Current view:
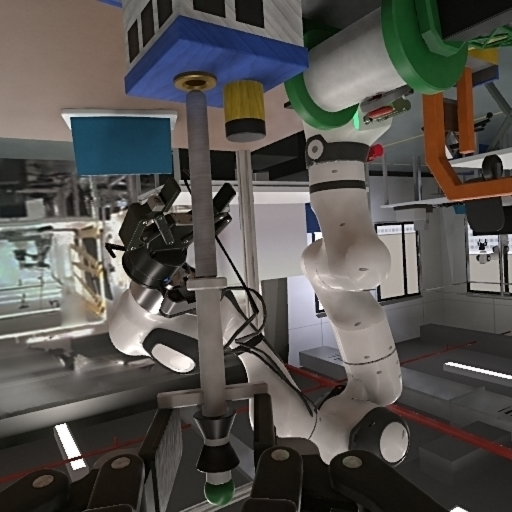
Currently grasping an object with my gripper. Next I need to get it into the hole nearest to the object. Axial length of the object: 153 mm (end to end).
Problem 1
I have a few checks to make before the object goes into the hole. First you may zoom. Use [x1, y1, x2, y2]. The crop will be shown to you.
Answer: [120, 70, 240, 190]
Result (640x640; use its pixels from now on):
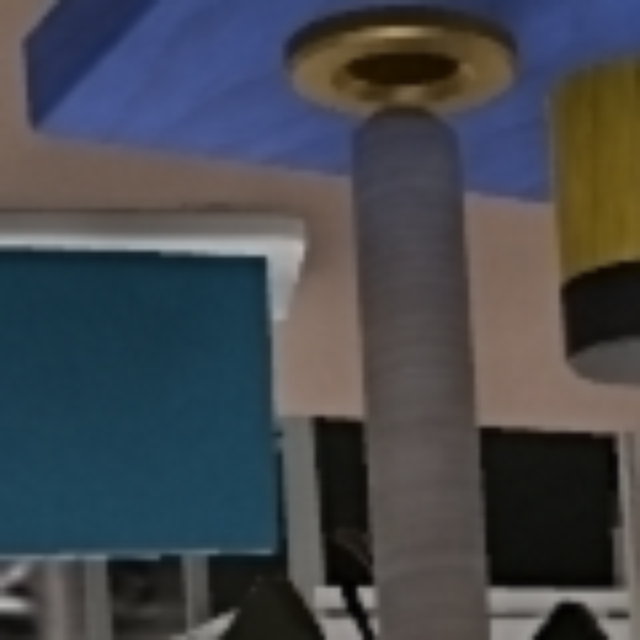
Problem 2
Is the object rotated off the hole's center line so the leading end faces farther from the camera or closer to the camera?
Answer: Farther
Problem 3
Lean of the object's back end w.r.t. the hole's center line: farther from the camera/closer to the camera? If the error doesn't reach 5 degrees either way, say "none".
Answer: Closer
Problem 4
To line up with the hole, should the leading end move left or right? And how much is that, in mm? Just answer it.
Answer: 0.2 mm right
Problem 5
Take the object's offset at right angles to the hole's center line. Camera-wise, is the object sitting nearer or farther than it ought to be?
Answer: nearer
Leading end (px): [403, 117]
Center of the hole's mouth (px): [403, 78]
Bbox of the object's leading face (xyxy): [351, 93, 454, 140]
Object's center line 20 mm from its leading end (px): [419, 386]
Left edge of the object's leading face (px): [351, 118]
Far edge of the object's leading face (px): [404, 140]
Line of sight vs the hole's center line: 70 degrees
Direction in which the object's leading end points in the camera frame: [-0.07, -0.99, 0.08]
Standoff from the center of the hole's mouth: 3.7 mm
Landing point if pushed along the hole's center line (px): [399, 66]
